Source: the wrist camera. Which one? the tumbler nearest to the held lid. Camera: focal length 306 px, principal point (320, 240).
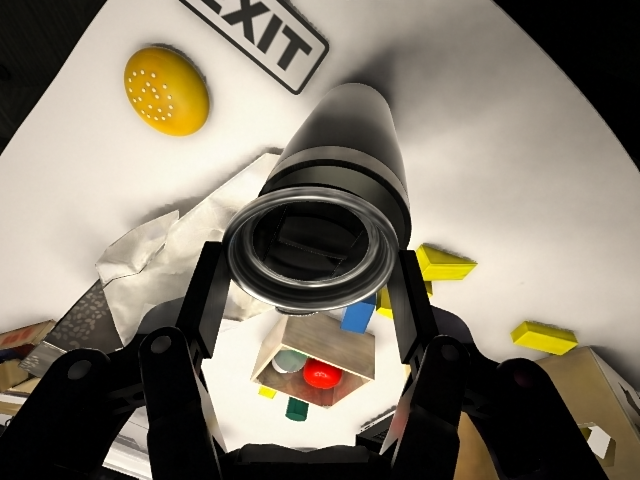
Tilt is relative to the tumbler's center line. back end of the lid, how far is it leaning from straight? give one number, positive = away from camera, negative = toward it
+3°

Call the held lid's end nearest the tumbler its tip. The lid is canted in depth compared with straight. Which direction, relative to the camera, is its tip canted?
Toward the camera

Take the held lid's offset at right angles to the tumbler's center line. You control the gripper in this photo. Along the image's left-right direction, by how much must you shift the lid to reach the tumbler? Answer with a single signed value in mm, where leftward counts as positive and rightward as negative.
-7.0 mm

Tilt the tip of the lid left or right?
Right

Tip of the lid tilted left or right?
Left
